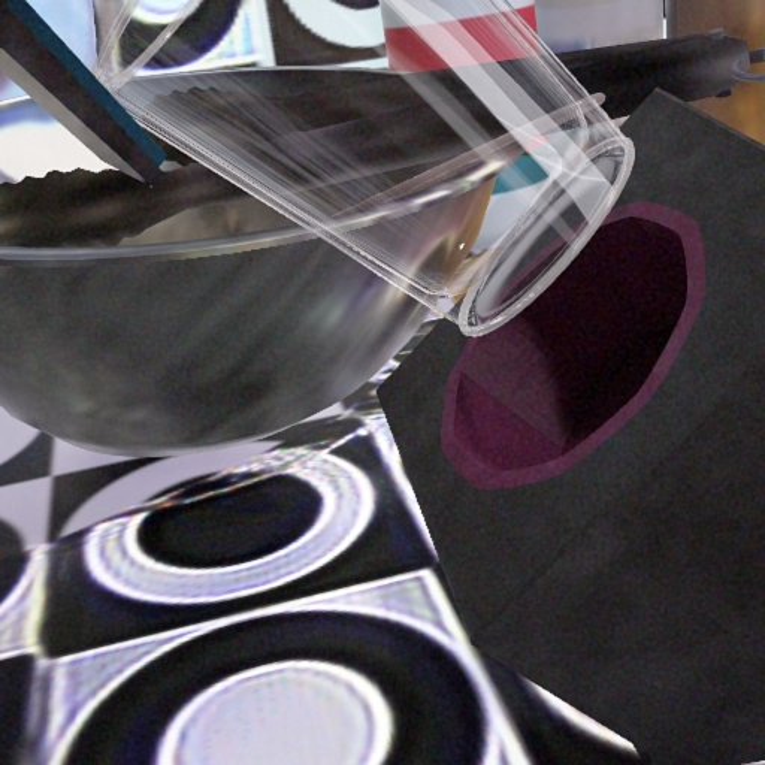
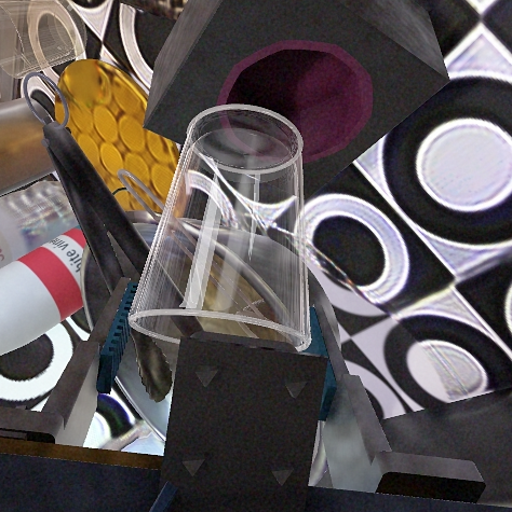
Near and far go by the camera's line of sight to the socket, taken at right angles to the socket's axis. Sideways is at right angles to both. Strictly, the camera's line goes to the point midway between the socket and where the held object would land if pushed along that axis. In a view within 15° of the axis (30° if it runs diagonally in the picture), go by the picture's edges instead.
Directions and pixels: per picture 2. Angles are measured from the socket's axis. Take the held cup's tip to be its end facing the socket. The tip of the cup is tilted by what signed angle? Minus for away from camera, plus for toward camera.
+12°
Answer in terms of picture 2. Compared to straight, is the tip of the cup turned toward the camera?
Yes
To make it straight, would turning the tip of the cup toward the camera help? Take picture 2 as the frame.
No
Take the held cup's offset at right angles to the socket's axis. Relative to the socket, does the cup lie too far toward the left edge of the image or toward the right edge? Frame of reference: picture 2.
It lies too far toward the left edge.
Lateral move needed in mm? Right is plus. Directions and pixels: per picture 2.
21.9 mm
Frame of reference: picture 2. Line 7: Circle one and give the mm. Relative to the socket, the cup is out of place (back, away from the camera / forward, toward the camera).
Back, away from the camera, 10.7 mm
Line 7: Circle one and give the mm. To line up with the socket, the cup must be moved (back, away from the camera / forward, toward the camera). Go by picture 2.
Forward, toward the camera, 10.7 mm
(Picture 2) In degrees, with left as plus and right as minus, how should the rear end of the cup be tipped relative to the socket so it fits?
-6°
